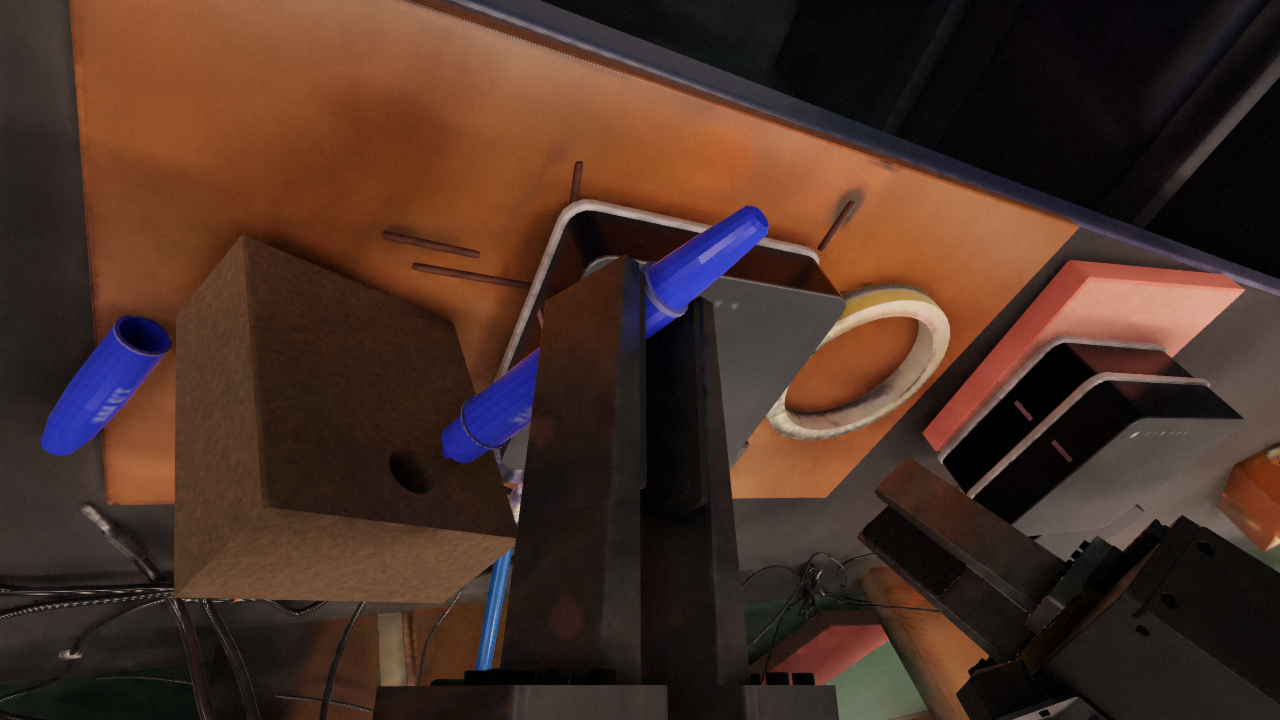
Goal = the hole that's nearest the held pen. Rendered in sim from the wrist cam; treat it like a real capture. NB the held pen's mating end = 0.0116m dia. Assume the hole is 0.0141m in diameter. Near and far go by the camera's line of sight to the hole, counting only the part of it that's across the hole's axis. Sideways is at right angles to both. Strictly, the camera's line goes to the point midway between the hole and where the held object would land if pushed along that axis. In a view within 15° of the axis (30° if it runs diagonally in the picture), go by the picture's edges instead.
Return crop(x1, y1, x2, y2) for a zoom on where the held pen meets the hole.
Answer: crop(350, 310, 590, 550)
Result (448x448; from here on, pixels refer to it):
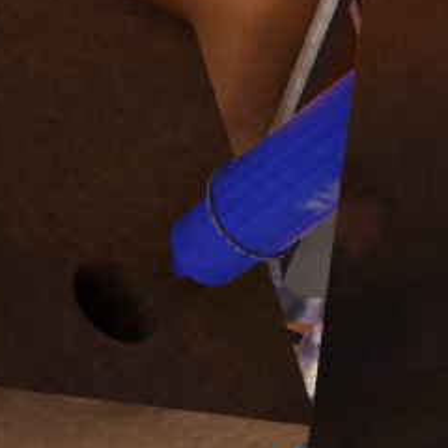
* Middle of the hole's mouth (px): [116, 300]
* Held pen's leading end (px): [177, 270]
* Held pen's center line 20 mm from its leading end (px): [254, 213]
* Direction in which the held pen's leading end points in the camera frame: [-0.69, 0.47, 0.55]
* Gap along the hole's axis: 4.8 mm
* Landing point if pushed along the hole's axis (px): [156, 288]

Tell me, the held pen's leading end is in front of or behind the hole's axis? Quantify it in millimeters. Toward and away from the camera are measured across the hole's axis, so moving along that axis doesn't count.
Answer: 8.4 mm behind

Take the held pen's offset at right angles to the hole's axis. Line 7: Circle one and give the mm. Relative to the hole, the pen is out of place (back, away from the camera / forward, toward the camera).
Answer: Back, away from the camera, 8.4 mm

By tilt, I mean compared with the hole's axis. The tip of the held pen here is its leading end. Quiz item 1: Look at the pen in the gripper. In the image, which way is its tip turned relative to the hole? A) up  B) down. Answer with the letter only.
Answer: A

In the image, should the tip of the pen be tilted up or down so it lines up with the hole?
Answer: down

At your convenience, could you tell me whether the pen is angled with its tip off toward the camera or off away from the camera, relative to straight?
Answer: Away

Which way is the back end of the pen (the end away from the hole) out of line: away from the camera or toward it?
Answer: Toward it
